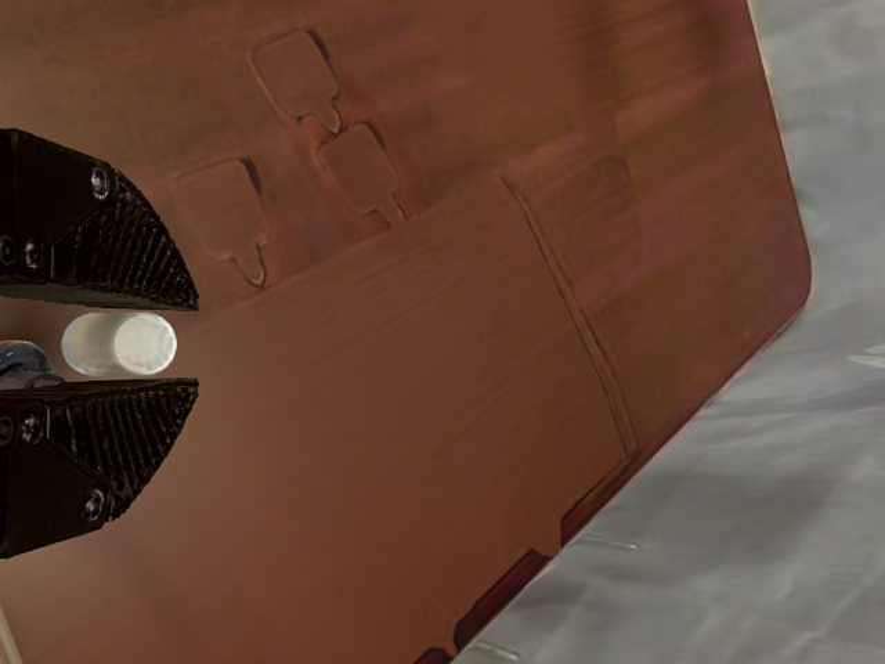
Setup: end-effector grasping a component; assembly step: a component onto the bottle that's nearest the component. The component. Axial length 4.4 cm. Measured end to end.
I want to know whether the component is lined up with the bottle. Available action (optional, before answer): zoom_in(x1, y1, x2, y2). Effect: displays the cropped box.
zoom_in(0, 240, 230, 470)
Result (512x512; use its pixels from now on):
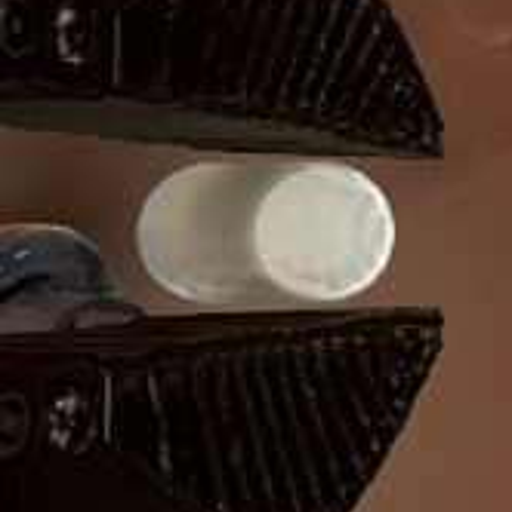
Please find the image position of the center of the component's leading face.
(213,232)
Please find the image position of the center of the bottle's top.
(104,345)
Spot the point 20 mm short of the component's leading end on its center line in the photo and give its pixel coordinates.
(259,232)
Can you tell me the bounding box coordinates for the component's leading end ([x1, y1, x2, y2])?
[136, 162, 286, 301]
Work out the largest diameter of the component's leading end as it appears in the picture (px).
151 px
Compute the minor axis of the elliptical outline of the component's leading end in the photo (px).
139 px
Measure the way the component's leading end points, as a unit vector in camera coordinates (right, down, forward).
[-0.63, 0.01, 0.78]
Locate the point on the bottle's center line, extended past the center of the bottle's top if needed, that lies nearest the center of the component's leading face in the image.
(134,352)
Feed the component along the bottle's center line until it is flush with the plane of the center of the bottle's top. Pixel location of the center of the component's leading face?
(179,233)
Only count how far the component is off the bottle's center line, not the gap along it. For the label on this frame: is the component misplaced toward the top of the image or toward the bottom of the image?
Top
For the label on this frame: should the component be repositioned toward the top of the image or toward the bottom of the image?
Bottom
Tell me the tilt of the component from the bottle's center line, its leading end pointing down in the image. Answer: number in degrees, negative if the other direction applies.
-0.5
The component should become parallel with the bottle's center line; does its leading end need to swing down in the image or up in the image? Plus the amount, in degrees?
down, 0.5°
